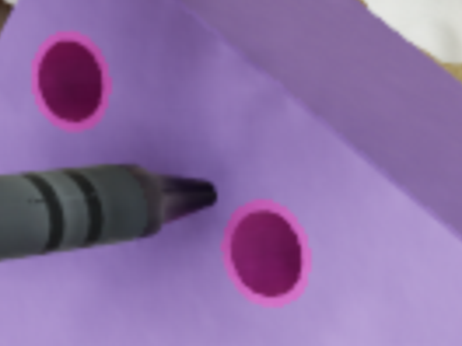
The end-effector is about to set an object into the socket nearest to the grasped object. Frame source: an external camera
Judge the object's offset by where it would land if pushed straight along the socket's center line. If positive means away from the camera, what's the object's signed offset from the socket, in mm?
+5.9 mm
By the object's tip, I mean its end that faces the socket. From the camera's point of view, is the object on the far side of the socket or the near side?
The far side
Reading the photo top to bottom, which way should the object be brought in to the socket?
Toward the bottom
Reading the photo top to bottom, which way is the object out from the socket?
Toward the top
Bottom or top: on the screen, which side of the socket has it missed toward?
top
